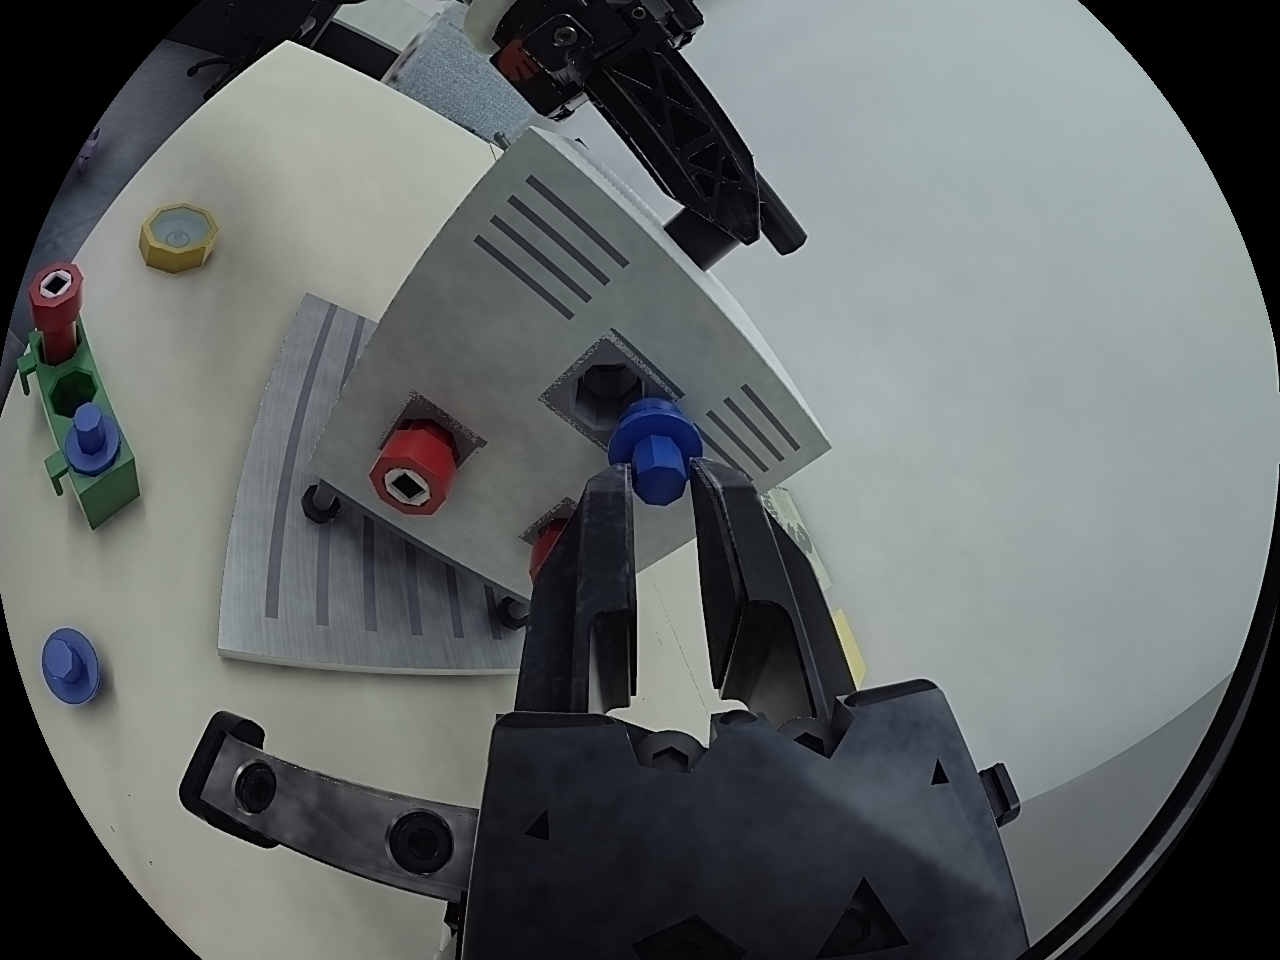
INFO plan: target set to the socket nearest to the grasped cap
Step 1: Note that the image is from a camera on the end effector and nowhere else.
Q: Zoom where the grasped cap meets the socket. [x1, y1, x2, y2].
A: [520, 310, 780, 570]
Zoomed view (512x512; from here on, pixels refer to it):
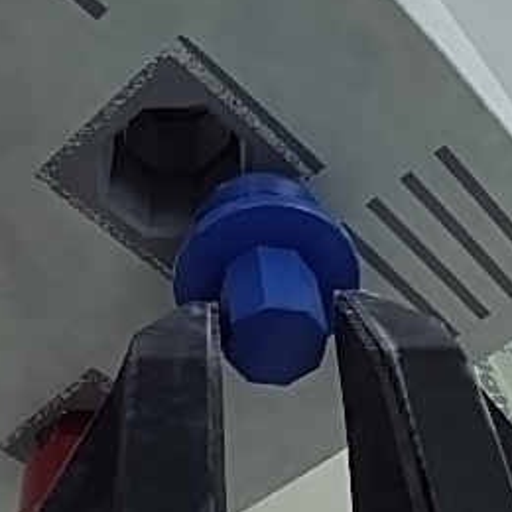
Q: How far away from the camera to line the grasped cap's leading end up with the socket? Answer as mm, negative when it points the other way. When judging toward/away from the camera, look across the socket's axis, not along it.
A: -8.0
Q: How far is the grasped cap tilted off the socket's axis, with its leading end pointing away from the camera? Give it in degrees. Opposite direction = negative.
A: 6
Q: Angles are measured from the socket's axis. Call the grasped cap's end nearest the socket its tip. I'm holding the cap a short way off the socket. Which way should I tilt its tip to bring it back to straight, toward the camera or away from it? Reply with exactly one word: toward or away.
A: toward
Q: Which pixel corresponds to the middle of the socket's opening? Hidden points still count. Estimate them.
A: (174, 171)
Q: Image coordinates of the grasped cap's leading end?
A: (258, 225)
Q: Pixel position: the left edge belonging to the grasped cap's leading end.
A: (196, 229)
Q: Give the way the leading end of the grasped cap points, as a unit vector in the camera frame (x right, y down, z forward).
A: [-0.05, -0.58, 0.81]
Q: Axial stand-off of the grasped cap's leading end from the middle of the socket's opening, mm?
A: 2.0 mm
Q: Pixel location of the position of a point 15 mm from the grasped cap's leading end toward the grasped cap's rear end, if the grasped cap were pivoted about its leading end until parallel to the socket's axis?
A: (266, 294)
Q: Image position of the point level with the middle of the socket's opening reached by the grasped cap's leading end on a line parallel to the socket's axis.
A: (257, 217)
